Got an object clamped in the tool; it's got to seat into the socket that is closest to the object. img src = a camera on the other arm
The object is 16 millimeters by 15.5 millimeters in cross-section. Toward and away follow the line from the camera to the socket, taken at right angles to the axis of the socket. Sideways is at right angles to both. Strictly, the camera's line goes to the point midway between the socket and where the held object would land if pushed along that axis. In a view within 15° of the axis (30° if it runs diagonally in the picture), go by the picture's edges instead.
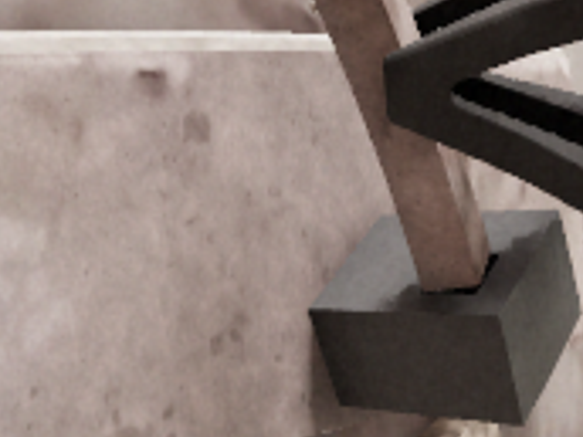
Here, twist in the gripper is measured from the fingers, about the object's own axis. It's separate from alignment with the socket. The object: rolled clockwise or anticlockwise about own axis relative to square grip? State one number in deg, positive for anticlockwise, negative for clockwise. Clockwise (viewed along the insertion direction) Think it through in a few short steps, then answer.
Across its leading end, its midline runs from (429, 274) to (486, 266)
Square in the fingers, that would run from (429, 279) to (486, 262)
So it's rolled about 15° clockwise
Answer: -15

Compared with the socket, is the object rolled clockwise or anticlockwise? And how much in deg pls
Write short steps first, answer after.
Across its leading end, its midline runs from (429, 274) to (486, 266)
Matched to the socket, that would run from (431, 270) to (484, 271)
So it's rolled about 12° anticlockwise
Answer: 12 deg anticlockwise

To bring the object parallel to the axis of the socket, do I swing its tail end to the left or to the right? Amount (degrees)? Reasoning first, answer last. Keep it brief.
Leading end at (457, 270)
50 mm back along its center line: (393, 81)
If it were straight, that would be at (395, 79)
The difference has a component of 2.0 px to the left
At about 4.19 px/mm, that's 2.0 / 4.19 = 0.5 mm
Its tail end leans asin(0.5 / 50) = 1° that way, so its leading end points to the right
Answer: 1 deg right

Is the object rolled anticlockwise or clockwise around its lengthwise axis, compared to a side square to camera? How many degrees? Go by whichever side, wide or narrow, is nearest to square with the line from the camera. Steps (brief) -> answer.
Across its leading end, its midline runs from (429, 274) to (486, 266)
Square to the camera, that would run from (429, 280) to (486, 260)
So it's rolled about 21° clockwise
Answer: 21 deg clockwise
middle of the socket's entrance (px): (460, 272)
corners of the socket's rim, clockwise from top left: (444, 252), (501, 252), (476, 294), (418, 293)
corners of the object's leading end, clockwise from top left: (435, 255), (491, 247), (481, 286), (423, 294)
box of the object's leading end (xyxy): [423, 247, 491, 294]
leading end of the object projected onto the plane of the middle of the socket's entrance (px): (459, 277)
